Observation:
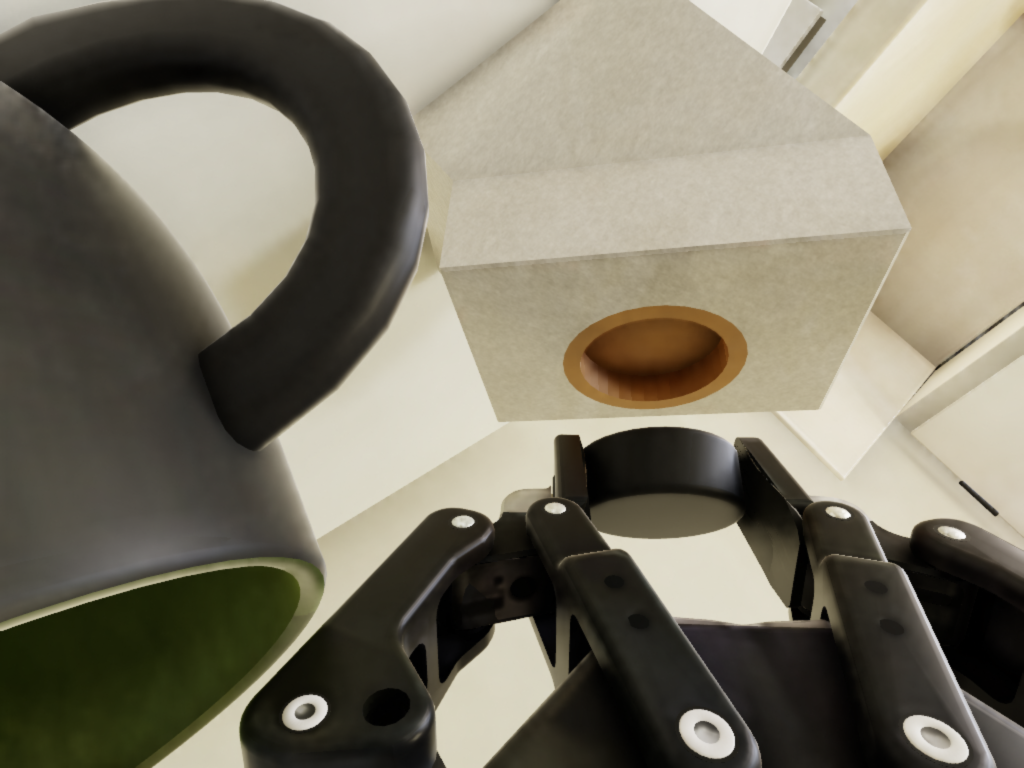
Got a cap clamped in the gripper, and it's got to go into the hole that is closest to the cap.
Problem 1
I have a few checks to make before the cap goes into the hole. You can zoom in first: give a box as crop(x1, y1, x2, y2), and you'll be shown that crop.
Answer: crop(490, 220, 850, 580)
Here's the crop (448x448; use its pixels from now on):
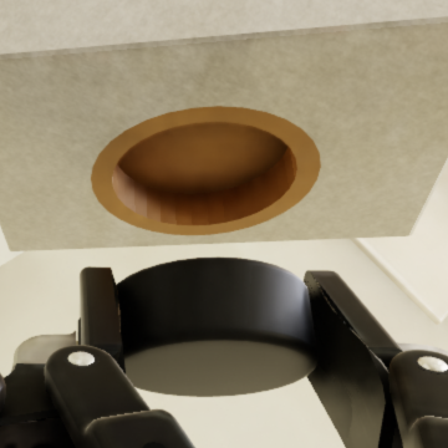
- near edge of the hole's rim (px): (197, 122)
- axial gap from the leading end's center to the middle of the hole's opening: 31.4 mm

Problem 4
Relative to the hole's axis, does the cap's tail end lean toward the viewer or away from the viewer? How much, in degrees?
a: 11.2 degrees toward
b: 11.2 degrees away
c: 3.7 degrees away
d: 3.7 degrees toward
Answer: c
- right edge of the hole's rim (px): (297, 170)
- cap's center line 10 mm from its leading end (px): (208, 339)
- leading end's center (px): (204, 295)
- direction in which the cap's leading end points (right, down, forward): [0.04, -0.87, 0.49]
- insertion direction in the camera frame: [0.05, -0.84, 0.54]
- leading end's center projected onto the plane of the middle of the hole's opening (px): (194, 178)
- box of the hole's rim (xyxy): [112, 122, 297, 225]
